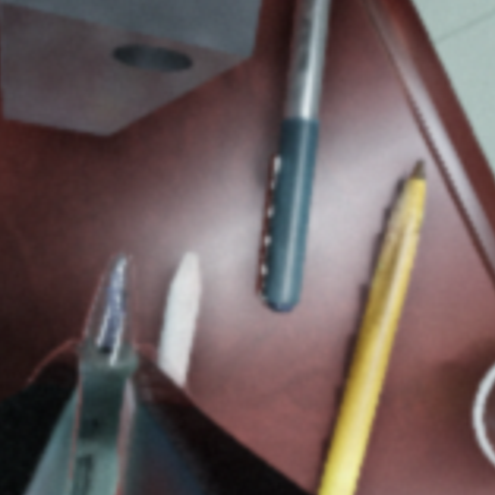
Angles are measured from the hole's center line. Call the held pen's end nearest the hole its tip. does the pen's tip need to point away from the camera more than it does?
yes
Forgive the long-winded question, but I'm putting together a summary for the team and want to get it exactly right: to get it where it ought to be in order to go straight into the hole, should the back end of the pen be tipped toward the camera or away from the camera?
Toward
